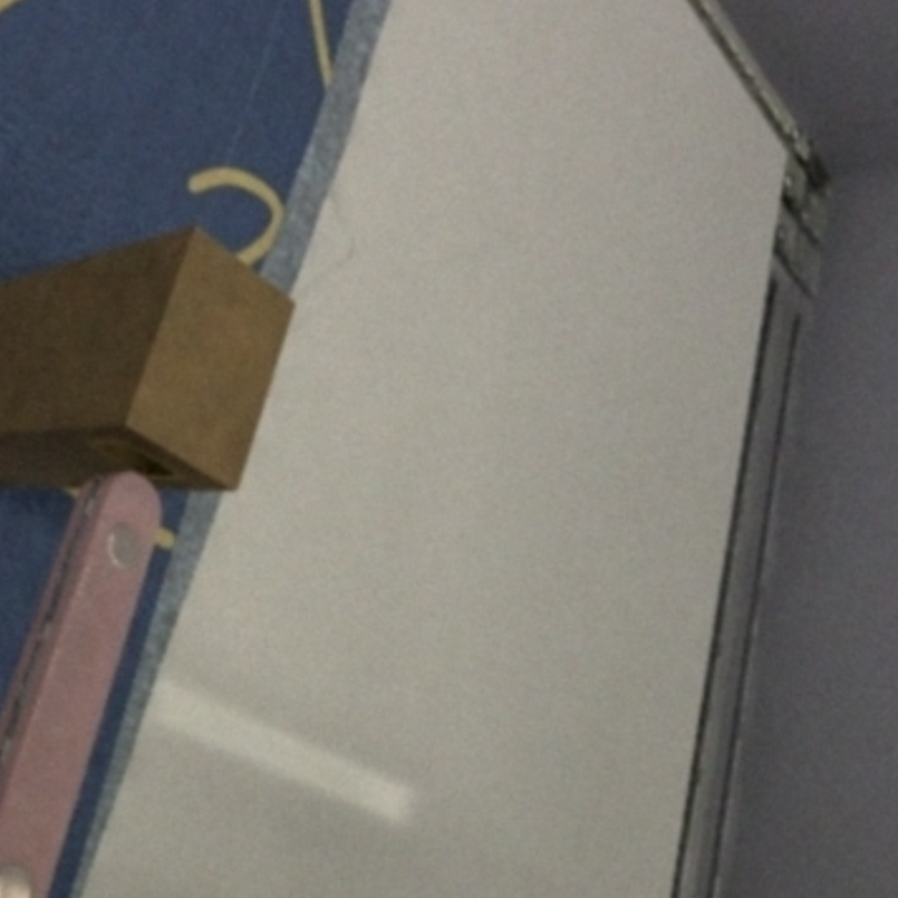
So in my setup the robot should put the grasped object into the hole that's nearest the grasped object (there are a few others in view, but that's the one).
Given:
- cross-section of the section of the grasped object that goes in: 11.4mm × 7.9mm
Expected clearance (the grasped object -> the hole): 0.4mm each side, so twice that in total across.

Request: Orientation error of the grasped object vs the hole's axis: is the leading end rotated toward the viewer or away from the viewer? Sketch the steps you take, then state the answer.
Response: If it were straight, the grasped object would be seen about 75° from end-on
It's seen about 65° from end-on
Its back end leans 75 - 65 = 10° toward the viewer, so its leading end points away from the viewer
Answer: Away

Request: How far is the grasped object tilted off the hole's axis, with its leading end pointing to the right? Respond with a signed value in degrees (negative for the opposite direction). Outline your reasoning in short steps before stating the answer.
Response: Leading end at [129, 479]
50 mm back along its center line: [17, 817]
If it were straight, that would be at [12, 817]
The difference has a component of 5.1 px to the right
At about 7.64 px/mm, that's 5.1 / 7.64 = 0.7 mm
Its back end leans asin(0.7 / 50) = 1° that way, so its leading end points to the left
Answer: -1

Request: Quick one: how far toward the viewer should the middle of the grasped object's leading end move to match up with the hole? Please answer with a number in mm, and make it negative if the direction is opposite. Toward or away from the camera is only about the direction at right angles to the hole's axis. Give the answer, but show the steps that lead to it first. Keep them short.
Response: Leading end at [129, 479], hole at [134, 459]
Gap along the axis ≈ 4.6 mm
Pushed straight in, it lands at [138, 452]
Its miss has a component of 8.5 px toward the viewer
Scale that way ≈ 1.78 px/mm
Offset = 8.5 / 1.78 = 4.8 mm
Answer: -4.8
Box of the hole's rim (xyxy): [89, 442, 180, 475]
